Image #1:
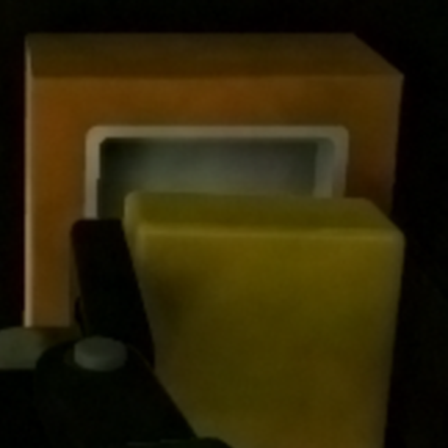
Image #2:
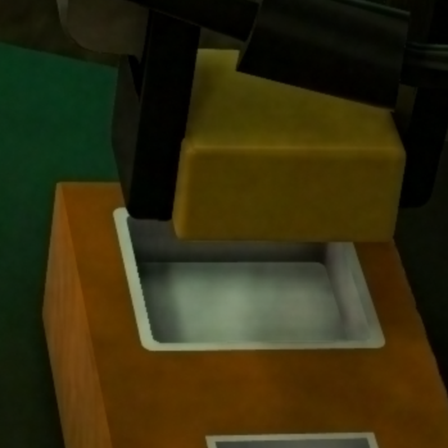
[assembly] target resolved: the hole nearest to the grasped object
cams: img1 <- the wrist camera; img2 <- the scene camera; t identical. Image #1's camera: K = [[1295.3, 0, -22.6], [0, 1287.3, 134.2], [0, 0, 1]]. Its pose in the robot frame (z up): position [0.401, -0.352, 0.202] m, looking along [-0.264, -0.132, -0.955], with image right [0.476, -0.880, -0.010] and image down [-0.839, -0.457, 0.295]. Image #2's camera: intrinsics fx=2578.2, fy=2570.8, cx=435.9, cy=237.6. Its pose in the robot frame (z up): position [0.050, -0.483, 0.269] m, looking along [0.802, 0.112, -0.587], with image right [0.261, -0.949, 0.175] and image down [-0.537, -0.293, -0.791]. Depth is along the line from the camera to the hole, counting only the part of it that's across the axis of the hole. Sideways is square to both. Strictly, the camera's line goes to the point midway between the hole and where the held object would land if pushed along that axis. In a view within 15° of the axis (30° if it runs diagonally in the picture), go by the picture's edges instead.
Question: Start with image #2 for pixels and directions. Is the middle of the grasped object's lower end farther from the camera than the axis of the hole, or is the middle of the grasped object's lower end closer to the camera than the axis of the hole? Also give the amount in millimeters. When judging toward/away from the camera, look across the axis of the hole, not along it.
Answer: 1.3 mm closer
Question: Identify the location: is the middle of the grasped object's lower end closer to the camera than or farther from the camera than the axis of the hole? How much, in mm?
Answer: 1.3 mm closer
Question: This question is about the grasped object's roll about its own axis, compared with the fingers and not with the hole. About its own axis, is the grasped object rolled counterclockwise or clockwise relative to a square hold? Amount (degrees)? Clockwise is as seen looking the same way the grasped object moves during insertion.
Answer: 0.6° clockwise
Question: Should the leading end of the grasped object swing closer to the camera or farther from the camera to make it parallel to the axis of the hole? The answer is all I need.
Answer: farther
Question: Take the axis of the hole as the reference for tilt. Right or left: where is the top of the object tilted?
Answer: left
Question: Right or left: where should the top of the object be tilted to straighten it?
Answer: right
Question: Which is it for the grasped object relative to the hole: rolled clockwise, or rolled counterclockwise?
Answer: clockwise
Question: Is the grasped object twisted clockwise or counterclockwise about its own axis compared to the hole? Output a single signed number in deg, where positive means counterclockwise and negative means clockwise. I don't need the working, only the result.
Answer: -1.8
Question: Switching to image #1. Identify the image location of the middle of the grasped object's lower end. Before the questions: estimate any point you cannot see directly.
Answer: (240, 301)
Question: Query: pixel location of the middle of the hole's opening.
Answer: (211, 240)
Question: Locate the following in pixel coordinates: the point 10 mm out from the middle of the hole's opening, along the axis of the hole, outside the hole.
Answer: (223, 267)
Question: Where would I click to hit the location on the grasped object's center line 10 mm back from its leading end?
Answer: (253, 328)
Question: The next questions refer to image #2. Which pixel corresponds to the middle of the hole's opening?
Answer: (246, 276)
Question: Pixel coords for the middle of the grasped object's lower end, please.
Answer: (270, 190)
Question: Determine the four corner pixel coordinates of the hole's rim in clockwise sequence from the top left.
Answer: (125, 214), (332, 214), (373, 340), (153, 343)
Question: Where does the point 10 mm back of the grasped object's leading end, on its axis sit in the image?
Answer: (277, 132)
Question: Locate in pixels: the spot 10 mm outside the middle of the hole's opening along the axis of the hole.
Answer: (255, 224)
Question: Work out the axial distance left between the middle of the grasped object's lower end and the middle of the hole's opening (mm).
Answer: 17.7
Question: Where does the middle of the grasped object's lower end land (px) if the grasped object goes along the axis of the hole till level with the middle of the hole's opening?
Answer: (254, 282)
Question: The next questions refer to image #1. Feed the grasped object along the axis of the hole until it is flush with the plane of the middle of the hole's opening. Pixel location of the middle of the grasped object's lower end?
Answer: (217, 250)
